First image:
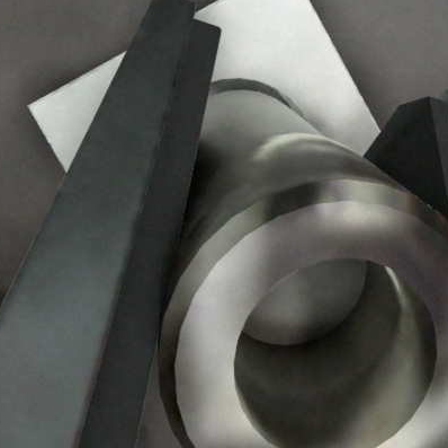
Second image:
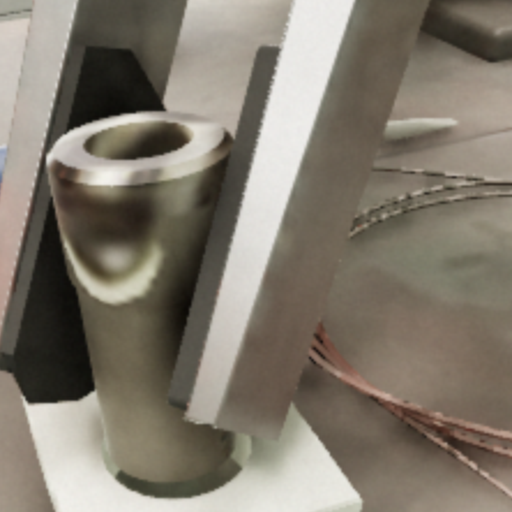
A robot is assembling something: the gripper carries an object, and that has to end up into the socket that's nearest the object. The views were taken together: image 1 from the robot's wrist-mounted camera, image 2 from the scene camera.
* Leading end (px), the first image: (240, 162)
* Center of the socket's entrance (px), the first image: (235, 160)
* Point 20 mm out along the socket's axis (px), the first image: (252, 200)
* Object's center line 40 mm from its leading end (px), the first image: (324, 320)
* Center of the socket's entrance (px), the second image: (176, 443)
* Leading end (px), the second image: (172, 437)
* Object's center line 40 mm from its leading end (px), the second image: (139, 175)
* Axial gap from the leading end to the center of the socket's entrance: 1.3 mm
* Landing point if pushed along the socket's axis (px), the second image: (173, 443)
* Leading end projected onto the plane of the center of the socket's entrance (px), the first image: (239, 160)
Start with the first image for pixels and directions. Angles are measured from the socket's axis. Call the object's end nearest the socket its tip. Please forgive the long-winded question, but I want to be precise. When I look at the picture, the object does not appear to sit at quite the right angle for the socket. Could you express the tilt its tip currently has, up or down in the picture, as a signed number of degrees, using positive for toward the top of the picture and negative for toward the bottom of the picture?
+3°
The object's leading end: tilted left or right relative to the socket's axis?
Left
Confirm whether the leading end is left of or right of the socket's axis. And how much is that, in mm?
Right, 0.5 mm
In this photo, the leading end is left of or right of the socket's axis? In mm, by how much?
Right, 0.5 mm
